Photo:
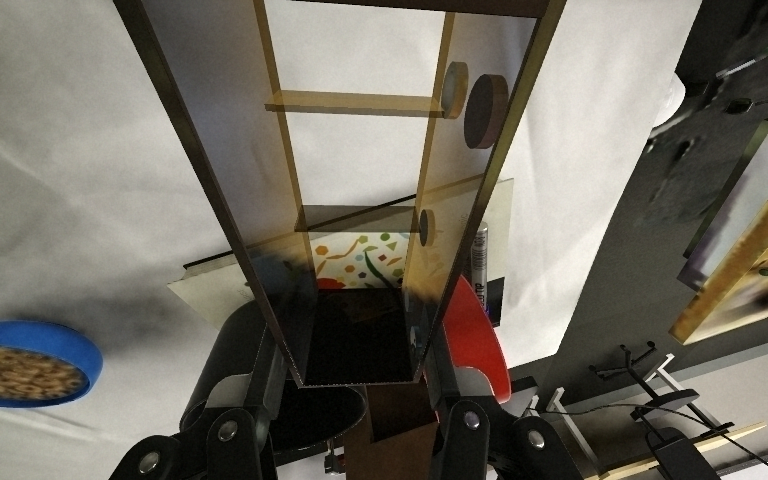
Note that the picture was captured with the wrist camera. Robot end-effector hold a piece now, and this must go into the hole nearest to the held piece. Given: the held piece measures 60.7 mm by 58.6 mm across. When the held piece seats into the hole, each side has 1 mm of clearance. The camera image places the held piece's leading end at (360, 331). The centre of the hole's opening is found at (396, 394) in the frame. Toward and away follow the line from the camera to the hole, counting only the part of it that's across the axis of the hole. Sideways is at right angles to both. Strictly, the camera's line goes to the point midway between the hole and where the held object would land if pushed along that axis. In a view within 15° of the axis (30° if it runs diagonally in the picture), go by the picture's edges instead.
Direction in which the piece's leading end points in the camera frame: [-0.05, 0.74, 0.67]
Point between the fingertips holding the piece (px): (359, 306)

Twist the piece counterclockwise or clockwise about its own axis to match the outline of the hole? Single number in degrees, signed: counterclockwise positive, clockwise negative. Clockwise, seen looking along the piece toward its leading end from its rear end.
9.6
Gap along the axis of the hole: 132 mm
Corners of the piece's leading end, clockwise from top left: (314, 291), (405, 290), (418, 383), (298, 388)

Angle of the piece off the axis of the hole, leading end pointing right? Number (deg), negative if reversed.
-12.6

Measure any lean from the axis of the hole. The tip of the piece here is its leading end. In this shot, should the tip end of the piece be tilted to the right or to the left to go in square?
It should be tilted to the right.
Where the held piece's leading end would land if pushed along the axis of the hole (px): (400, 409)

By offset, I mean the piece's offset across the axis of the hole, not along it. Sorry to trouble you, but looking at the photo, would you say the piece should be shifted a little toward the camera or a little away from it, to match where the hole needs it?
away

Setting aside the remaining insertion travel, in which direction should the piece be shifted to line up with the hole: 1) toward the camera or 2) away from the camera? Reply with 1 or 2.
2

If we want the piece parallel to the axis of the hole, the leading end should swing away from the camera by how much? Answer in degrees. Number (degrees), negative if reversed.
-9.9
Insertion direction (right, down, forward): [0.22, 0.76, 0.62]
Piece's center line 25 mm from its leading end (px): (359, 307)
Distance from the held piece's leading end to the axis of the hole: 13 mm
